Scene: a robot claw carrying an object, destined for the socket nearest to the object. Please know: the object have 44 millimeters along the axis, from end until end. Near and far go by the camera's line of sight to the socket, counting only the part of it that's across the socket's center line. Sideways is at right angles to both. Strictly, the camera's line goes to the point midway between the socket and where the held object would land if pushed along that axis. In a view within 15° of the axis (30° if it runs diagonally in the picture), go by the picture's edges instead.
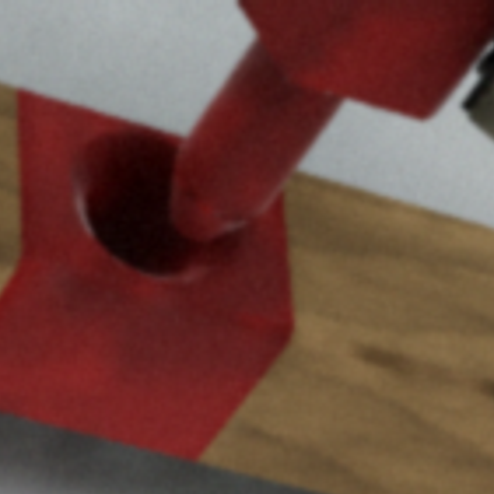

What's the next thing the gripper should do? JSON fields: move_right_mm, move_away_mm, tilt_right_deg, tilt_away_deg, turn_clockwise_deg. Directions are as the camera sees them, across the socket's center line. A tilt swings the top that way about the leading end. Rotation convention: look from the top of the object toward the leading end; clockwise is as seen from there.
{"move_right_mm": -2.6, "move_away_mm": 2.2, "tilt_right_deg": 0, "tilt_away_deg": 1, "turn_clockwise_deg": 0}
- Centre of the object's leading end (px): (190, 224)
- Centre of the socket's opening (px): (155, 206)
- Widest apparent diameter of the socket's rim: 171 px
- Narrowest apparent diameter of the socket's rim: 113 px
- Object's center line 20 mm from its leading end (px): (327, 30)
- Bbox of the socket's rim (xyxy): [77, 139, 231, 275]
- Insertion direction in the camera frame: [-0.45, 0.52, 0.72]
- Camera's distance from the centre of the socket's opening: 23.8 cm
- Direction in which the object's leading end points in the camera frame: [-0.44, 0.52, 0.73]
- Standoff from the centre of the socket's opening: 3 mm
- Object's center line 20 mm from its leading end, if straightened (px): (330, 29)
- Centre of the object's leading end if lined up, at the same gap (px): (172, 183)
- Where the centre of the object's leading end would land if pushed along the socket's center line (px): (173, 247)
